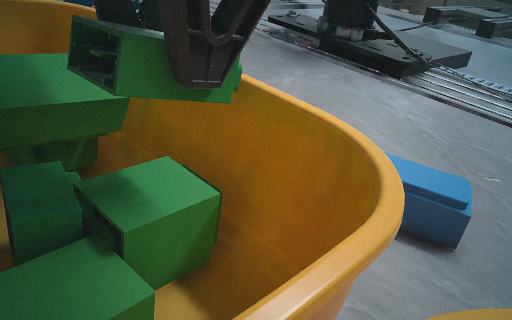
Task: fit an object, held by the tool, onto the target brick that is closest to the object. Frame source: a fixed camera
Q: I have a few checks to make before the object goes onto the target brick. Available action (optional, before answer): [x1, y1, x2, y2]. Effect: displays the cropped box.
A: [10, 0, 290, 280]
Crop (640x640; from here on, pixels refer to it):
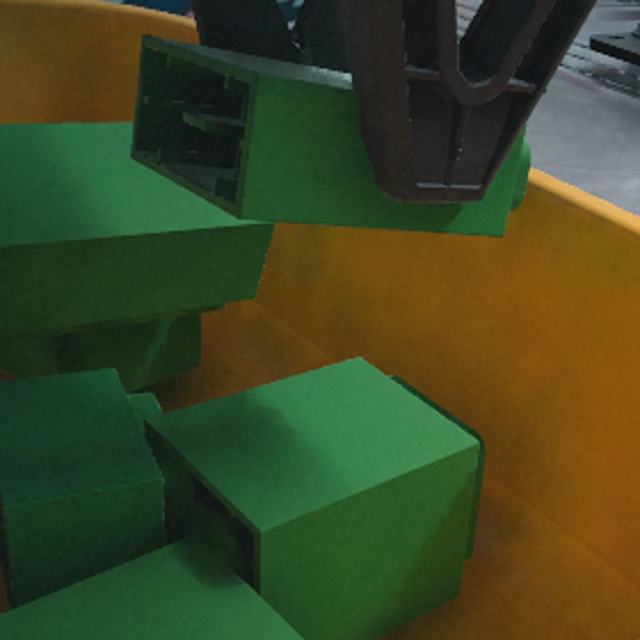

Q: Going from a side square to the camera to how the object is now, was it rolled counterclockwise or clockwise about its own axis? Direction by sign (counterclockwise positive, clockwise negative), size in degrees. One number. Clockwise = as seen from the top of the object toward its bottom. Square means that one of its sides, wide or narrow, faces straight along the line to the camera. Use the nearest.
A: 31

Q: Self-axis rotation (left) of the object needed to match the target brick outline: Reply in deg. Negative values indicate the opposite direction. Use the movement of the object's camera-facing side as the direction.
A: -5

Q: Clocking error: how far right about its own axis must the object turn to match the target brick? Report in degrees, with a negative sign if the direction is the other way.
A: 5

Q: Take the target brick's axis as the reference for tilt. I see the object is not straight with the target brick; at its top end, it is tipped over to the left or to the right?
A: It is tipped to the right.

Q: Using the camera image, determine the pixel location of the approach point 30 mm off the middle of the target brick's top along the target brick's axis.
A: (324, 246)

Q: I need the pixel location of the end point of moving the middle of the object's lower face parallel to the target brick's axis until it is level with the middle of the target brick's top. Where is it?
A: (312, 431)

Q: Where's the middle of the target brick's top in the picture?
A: (316, 430)

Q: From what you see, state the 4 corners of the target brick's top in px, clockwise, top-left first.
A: (141, 418), (359, 355), (482, 441), (258, 532)

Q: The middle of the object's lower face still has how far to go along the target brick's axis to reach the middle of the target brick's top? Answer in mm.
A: 36.9 mm

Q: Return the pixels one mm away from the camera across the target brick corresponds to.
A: 3.6

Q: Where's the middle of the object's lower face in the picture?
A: (321, 199)

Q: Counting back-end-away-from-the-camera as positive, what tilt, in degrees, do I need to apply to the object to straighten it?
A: -11 degrees

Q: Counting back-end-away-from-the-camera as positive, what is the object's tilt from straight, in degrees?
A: 11 degrees

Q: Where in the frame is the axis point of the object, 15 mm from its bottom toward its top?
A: (338, 85)

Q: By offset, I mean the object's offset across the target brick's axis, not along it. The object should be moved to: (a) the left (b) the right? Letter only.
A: b

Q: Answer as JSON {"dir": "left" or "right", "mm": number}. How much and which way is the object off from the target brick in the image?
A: {"dir": "left", "mm": 0.6}
